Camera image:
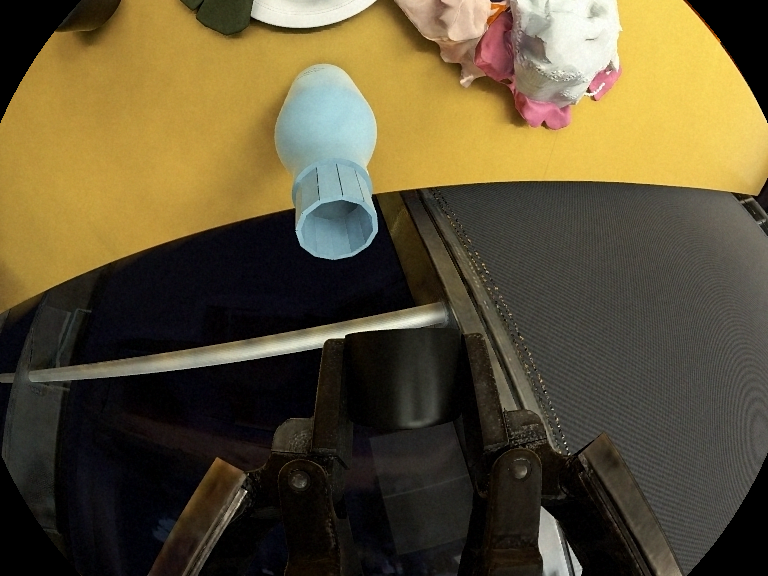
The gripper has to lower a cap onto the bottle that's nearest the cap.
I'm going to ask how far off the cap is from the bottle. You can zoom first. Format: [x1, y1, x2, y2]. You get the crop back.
[100, 60, 510, 470]
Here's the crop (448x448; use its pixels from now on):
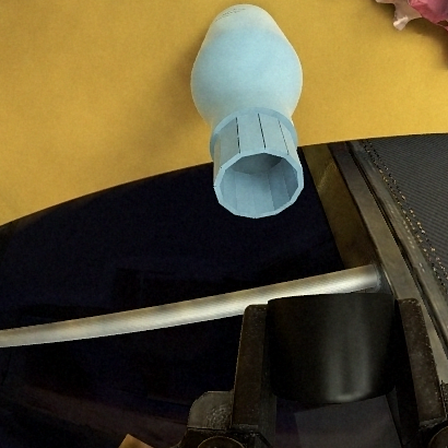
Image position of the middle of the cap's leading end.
x=330, y=299
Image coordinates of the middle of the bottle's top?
x=259, y=186
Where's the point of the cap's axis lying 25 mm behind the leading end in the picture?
x=334, y=382
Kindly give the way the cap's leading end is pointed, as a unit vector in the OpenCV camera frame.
[-0.04, -0.97, 0.24]
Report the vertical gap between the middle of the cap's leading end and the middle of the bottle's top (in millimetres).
42 mm
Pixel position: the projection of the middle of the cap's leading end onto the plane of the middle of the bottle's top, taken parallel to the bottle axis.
x=302, y=202
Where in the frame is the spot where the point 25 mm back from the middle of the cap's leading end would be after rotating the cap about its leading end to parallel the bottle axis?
x=353, y=379
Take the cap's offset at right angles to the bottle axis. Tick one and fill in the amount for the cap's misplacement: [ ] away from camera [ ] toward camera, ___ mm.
Away from camera, 13 mm
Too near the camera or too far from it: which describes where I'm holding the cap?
Too far from it.
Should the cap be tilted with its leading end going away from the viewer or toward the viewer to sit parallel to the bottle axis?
away
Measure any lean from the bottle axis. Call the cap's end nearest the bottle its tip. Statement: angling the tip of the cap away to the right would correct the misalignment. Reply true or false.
false
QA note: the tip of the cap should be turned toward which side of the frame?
Left
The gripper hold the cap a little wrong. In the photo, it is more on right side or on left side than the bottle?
Right side
